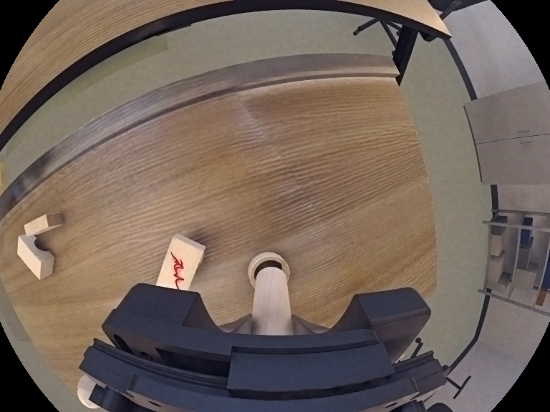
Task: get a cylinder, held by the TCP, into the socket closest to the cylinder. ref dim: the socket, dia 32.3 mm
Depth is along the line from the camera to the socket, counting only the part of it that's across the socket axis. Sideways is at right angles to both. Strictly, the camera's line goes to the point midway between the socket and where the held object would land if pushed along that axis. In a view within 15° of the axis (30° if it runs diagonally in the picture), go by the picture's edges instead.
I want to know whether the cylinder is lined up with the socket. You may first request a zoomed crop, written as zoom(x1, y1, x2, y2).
zoom(240, 220, 360, 340)
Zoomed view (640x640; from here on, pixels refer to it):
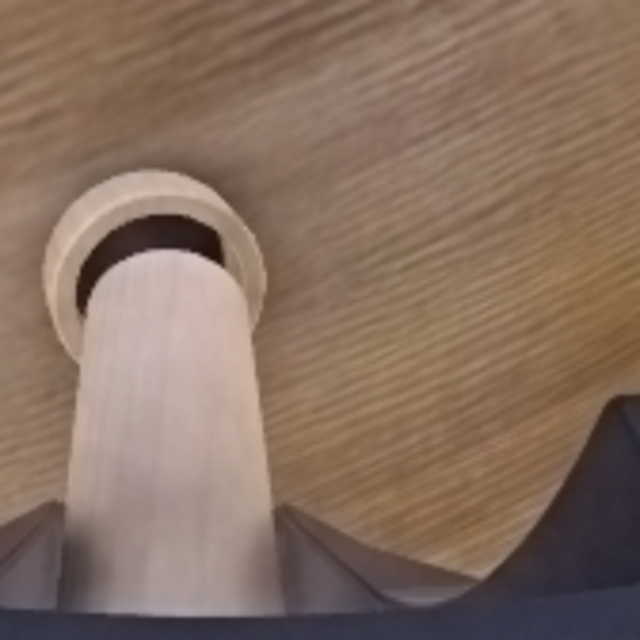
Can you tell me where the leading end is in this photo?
(167, 318)
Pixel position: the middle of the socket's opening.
(160, 295)
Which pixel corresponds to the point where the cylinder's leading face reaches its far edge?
(200, 375)
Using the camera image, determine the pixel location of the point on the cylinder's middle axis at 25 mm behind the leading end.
(167, 400)
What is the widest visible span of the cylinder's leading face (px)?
161
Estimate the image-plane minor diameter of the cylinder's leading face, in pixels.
131
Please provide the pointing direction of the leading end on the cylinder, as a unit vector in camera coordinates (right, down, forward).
[-0.02, -0.23, 0.97]
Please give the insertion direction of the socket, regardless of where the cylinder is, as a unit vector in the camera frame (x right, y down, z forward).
[-0.22, -0.05, 0.97]
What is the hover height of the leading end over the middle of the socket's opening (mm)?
7
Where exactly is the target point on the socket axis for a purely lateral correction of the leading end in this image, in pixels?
(167, 309)
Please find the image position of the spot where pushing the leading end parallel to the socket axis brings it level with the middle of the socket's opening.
(159, 304)
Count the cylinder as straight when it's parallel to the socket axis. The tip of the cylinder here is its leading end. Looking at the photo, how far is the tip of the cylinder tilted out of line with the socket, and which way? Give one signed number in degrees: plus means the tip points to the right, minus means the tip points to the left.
15°
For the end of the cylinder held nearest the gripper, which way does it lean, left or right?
left
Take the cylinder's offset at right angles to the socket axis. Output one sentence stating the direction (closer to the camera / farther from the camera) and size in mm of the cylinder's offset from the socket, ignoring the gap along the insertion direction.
The cylinder is 2 mm farther from the camera.
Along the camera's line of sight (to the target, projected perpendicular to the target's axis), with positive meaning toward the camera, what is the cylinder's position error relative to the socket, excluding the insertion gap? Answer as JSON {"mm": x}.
{"mm": -2}
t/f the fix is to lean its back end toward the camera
true
